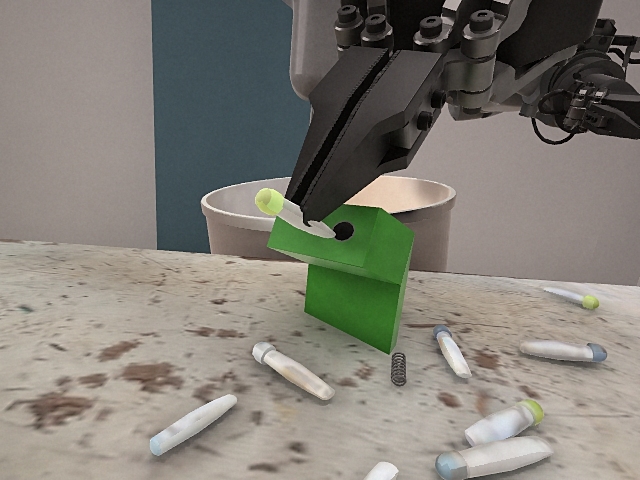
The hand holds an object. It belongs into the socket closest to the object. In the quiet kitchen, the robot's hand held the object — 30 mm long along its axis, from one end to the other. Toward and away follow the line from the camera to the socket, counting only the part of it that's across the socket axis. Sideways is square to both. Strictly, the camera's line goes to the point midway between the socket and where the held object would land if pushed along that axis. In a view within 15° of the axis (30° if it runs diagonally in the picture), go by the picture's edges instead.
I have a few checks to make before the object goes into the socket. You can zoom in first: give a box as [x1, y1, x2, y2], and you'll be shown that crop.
[240, 150, 390, 300]
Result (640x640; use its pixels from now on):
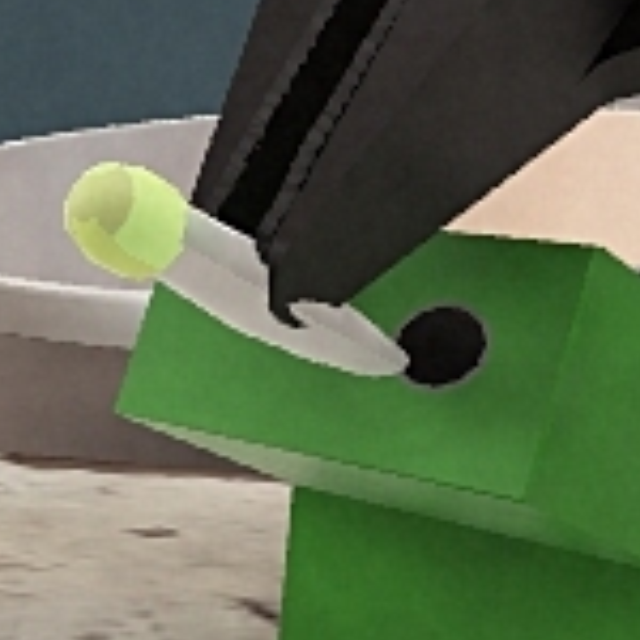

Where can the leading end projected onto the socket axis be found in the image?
[408, 329]

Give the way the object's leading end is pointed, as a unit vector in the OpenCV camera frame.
[0.52, 0.28, 0.80]

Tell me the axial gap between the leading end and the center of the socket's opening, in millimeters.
4 mm

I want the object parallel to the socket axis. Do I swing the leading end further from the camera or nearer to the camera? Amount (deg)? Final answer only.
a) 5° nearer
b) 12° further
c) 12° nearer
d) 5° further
a

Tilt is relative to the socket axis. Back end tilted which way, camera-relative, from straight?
Toward the camera.

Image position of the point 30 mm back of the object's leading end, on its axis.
[89, 193]

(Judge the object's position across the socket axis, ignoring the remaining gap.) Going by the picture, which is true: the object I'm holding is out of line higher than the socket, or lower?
lower

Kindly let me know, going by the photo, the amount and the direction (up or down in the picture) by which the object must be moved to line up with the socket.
Up, 3 mm

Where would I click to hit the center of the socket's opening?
[439, 346]

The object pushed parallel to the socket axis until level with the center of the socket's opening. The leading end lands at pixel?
[410, 378]
